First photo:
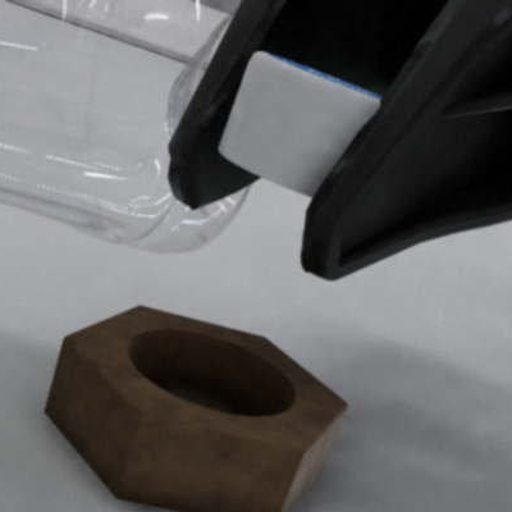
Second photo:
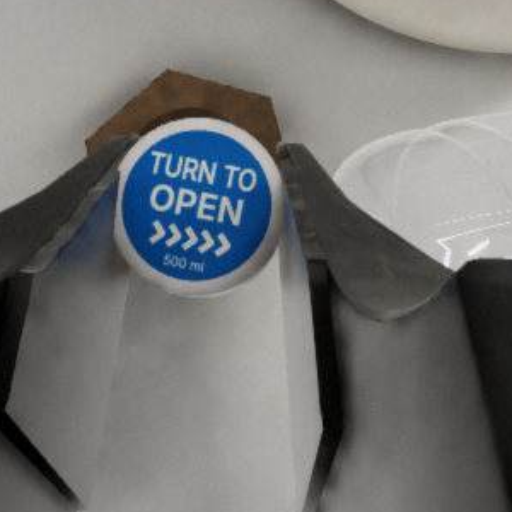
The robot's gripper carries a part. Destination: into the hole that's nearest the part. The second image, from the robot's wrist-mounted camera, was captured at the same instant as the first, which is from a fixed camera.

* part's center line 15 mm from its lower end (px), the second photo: (197, 205)
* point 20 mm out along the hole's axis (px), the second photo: (182, 151)
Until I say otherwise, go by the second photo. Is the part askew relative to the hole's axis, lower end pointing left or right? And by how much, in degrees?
0°
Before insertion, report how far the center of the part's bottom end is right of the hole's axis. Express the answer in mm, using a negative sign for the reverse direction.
5.7
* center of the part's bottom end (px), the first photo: (295, 178)
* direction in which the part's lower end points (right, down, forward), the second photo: [0.03, 0.26, 0.96]
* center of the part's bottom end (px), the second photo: (203, 214)
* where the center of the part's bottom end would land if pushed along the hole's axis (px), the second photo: (213, 236)
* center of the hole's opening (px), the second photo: (189, 170)
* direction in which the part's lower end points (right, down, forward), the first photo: [-0.35, 0.88, 0.33]
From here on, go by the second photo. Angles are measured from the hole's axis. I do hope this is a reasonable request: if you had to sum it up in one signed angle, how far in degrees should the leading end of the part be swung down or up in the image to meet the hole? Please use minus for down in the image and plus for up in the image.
-3°
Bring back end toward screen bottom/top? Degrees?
Toward screen top, 3°
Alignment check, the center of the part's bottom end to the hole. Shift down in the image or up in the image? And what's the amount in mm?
up, 15.5 mm
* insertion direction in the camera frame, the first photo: [-0.31, 0.87, 0.38]
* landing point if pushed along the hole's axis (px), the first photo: (238, 344)
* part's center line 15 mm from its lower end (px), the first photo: (325, 98)
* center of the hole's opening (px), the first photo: (212, 370)
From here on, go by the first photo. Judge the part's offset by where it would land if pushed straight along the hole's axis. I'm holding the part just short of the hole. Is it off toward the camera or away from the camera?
It's off away from the camera.
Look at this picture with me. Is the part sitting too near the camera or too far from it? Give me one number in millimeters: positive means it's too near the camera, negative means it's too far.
-16.3 mm
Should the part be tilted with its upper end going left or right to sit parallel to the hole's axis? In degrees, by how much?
left, 2°
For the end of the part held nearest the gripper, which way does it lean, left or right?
right
